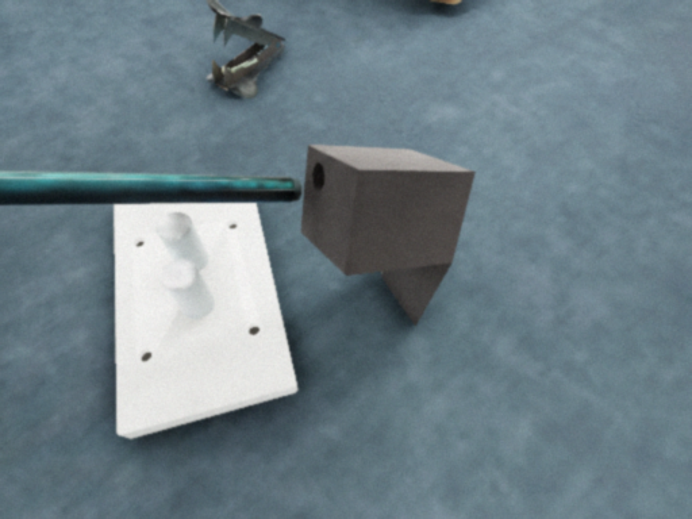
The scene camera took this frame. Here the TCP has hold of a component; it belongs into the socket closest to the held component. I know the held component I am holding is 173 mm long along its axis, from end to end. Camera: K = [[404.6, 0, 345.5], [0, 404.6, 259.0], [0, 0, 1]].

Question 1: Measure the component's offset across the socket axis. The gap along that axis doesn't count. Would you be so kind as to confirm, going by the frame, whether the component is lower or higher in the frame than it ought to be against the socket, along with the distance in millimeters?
Lower, 3.5 mm
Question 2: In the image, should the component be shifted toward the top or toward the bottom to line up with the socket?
Toward the top
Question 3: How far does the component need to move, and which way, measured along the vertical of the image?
3.5 mm toward the top
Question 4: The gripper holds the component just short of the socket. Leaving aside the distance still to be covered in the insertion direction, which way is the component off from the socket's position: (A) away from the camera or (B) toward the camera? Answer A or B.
A
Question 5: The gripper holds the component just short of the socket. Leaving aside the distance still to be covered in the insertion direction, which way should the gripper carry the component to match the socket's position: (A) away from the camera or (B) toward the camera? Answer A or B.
B
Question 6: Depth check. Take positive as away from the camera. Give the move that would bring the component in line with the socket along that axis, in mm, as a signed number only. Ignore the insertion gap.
-6.8
